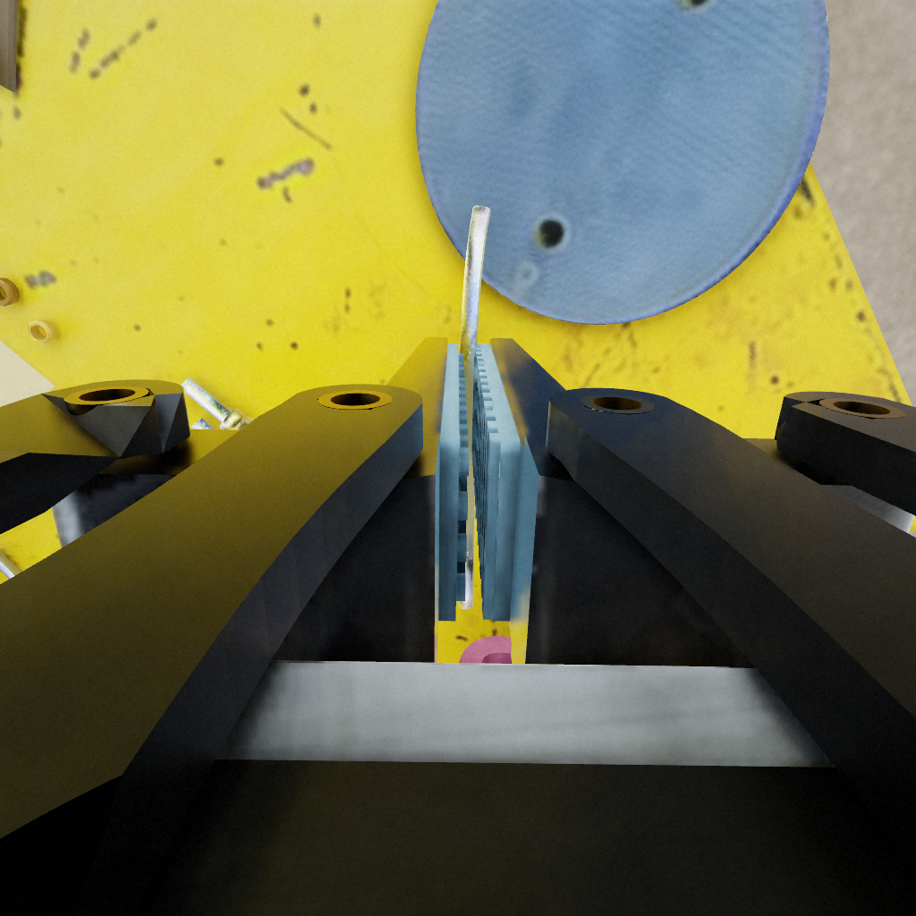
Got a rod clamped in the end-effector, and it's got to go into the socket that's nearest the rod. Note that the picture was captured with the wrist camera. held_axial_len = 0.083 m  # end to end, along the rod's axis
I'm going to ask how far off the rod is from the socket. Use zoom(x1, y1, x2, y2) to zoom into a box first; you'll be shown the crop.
zoom(310, 460, 560, 710)
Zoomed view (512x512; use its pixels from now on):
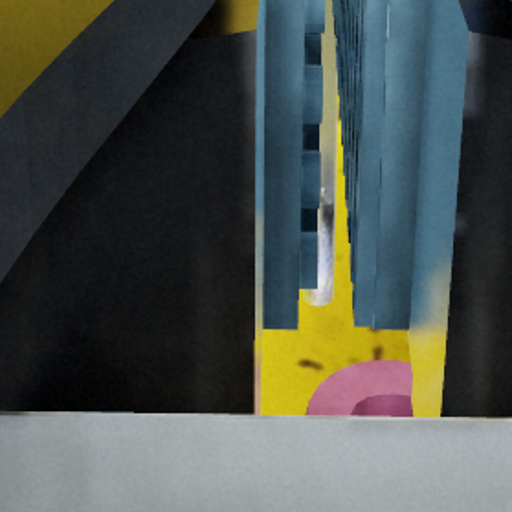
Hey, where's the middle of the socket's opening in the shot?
(392, 419)
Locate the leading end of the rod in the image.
(317, 299)
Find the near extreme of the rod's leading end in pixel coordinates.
(316, 307)
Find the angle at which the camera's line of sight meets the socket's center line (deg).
46
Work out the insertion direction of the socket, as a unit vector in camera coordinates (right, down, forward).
[-0.03, 0.91, 0.42]
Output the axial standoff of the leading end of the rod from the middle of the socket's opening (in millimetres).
13
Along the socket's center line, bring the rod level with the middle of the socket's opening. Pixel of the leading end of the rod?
(313, 388)
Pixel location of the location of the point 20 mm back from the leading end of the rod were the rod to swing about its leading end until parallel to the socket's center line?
(325, 143)
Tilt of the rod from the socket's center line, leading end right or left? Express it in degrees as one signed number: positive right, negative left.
1
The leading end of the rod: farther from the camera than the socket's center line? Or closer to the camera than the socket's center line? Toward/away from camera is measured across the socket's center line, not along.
Farther
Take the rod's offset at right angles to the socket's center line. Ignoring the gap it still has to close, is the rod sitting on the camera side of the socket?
No
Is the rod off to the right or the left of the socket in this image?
The left
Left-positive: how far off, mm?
9 mm
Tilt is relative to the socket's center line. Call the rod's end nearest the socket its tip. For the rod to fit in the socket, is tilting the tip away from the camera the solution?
Yes
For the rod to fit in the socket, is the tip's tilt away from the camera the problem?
No
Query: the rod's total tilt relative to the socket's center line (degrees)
10
